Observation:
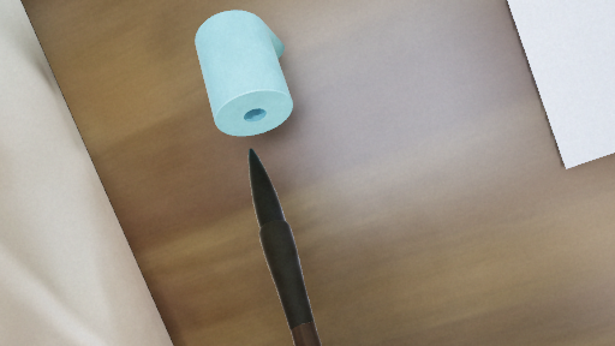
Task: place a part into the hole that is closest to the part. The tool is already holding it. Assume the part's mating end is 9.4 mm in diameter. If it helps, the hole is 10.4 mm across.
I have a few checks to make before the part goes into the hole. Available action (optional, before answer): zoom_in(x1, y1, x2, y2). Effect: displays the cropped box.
zoom_in(150, 90, 320, 260)
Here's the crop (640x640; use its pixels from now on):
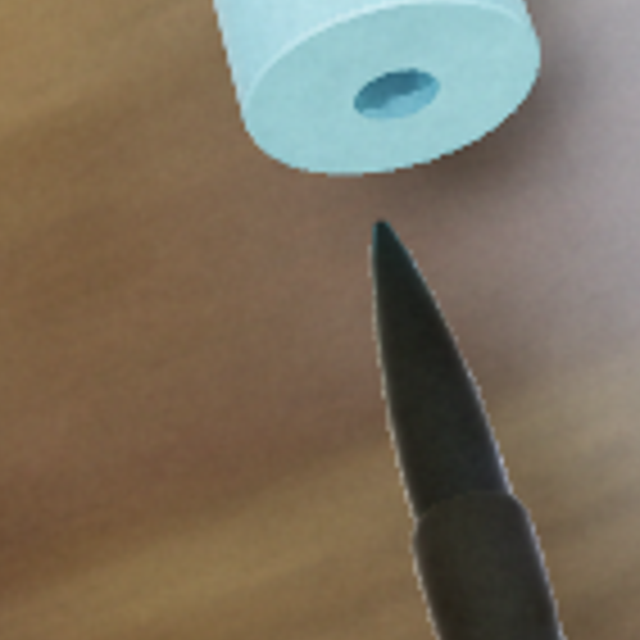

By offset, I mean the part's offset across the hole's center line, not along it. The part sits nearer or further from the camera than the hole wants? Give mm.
Nearer, 4 mm.

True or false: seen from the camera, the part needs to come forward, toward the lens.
False

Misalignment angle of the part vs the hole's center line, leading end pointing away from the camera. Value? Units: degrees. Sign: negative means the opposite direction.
+13.1
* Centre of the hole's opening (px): (396, 95)
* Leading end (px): (380, 222)
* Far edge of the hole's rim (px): (402, 117)
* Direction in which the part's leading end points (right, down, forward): [-0.31, -0.78, 0.54]
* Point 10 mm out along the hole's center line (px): (418, 167)
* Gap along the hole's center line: 18 mm
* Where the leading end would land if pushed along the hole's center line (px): (342, 90)
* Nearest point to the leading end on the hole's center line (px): (435, 223)
